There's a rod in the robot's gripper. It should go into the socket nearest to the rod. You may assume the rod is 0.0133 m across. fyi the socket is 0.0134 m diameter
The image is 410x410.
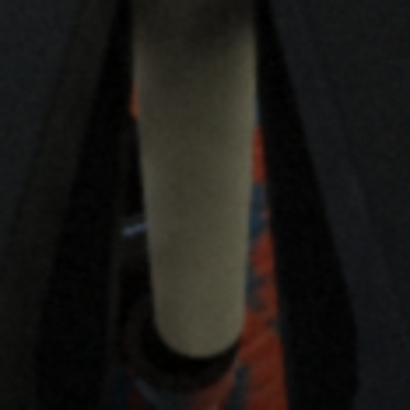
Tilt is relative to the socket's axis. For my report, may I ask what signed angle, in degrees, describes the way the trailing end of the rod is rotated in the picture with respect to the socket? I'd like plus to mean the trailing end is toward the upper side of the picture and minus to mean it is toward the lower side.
+13°
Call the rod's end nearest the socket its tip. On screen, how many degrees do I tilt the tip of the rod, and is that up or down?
13°, up
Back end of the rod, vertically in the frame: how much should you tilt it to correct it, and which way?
13°, down
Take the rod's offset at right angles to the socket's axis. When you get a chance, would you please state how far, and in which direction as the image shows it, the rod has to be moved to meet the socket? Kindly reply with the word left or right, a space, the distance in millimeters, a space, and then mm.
left 3 mm
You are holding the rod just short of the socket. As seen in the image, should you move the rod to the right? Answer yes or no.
No
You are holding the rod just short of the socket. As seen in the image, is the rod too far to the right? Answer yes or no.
Yes
